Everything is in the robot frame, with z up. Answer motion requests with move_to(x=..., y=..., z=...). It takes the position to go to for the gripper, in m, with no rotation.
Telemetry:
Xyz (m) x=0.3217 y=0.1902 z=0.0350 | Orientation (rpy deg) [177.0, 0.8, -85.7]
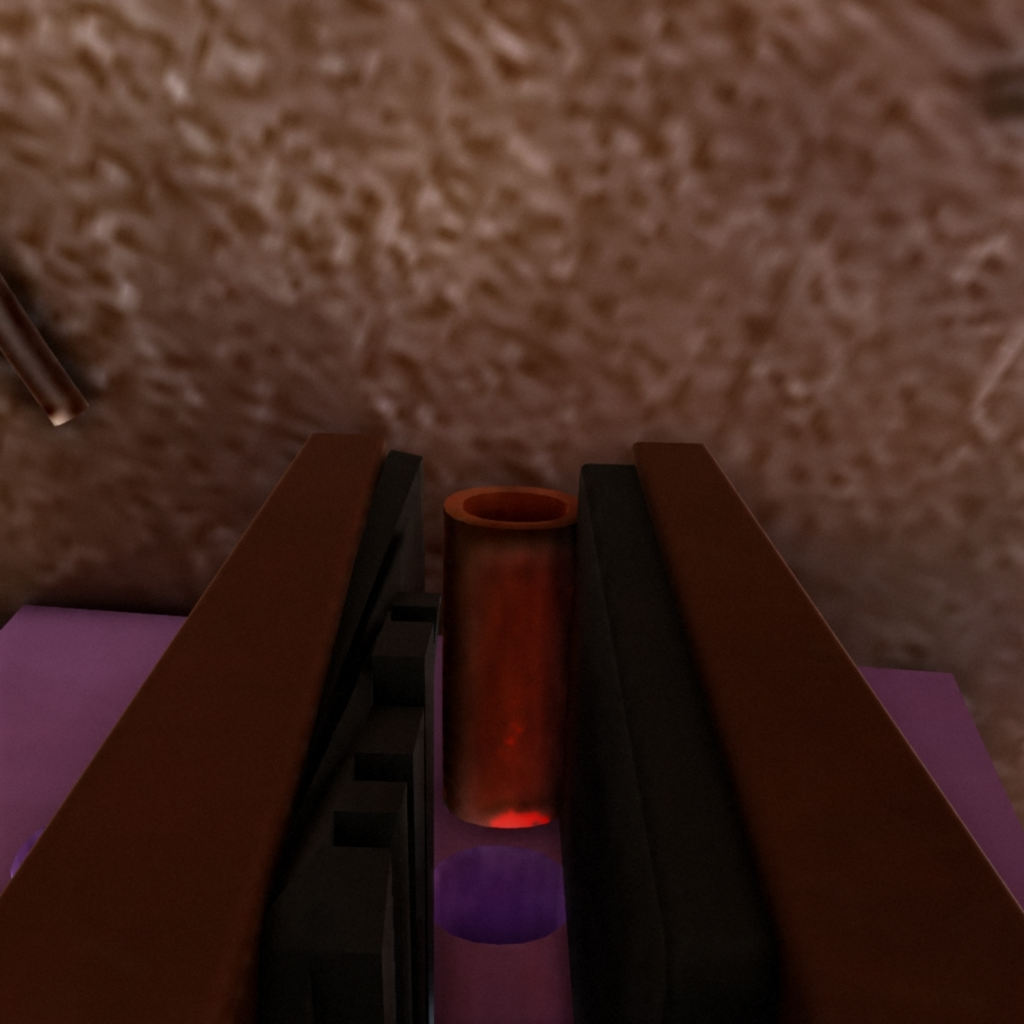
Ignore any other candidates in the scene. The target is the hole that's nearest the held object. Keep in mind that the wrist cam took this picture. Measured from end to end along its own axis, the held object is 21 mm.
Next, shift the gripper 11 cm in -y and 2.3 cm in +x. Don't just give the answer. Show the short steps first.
Now at x=0.3217 y=0.1902 z=0.0350
Move by x=0.0230 y=-0.1100 z=0.0000
x: 0.3217 + 0.0230 = 0.3447
y: 0.1902 - 0.1100 = 0.0802
z: 0.0350 + 0.0000 = 0.0350
Answer: move_to(x=0.3447, y=0.0802, z=0.0350)
